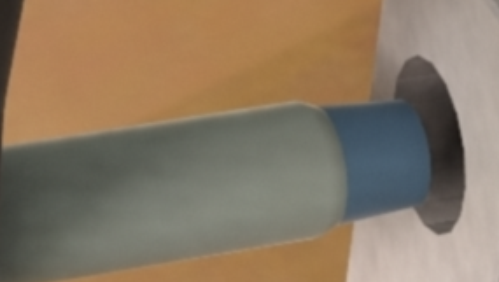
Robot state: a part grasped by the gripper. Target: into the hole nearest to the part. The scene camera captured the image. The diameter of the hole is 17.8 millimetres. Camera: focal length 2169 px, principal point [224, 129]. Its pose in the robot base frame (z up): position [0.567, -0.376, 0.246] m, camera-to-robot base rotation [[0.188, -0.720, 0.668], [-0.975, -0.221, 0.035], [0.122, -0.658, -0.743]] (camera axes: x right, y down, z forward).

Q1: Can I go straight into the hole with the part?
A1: Yes. It's lined up and straight, so push it straight in.
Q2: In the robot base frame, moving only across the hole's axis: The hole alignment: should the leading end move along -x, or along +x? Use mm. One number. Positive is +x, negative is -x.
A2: 0.5
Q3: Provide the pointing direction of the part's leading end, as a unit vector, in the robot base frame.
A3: [0.49, -0.87, -0.03]
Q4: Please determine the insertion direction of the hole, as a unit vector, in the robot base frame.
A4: [0.47, -0.88, 0.00]
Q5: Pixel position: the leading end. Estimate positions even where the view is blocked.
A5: [407, 153]
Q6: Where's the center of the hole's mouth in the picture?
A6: [427, 145]
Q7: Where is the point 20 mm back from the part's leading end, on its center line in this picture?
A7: [217, 184]
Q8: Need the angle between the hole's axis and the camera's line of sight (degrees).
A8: 68
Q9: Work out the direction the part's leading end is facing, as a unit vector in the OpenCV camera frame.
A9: [0.94, -0.14, 0.32]
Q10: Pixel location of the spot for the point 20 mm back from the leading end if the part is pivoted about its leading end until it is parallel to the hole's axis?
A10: [215, 183]
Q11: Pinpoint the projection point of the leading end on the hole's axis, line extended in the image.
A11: [405, 149]
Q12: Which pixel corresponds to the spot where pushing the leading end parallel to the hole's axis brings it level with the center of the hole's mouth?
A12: [429, 149]
